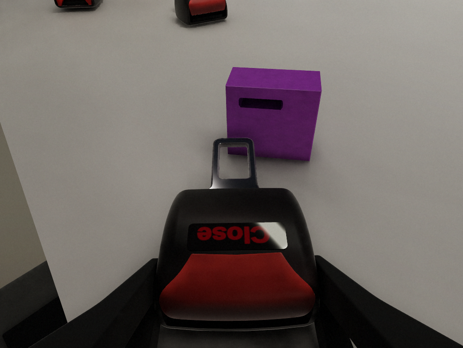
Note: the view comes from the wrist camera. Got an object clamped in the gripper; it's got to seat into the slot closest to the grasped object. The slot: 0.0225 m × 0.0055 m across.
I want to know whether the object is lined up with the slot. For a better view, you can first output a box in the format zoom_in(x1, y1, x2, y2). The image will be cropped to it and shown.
zoom_in(120, 50, 330, 260)
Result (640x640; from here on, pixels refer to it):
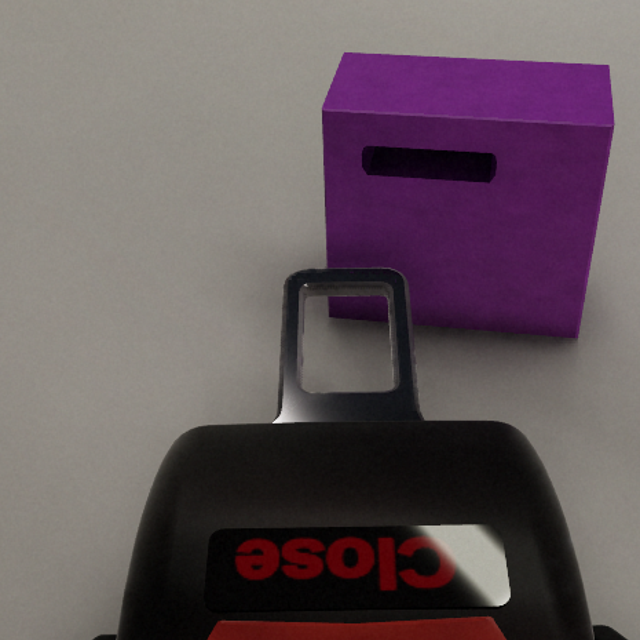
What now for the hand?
Tilt the object's rear end 10 deg left and 2 deg toward the camera, pivoting on its leading end. Move the object 9.0 mm right and 12.3 mm toward the camera. Then push it straight in.
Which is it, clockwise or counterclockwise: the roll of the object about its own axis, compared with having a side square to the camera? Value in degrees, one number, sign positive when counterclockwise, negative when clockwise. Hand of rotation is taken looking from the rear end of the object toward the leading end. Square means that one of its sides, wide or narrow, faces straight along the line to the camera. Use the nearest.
-1
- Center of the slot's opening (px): (428, 164)
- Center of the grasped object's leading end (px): (345, 272)
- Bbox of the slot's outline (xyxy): [361, 145, 497, 183]
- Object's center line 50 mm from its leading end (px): (351, 522)
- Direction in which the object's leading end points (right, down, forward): [-0.01, -0.70, 0.71]
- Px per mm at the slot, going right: 6.0
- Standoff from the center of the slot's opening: 18.4 mm
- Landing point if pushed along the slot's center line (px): (362, 213)
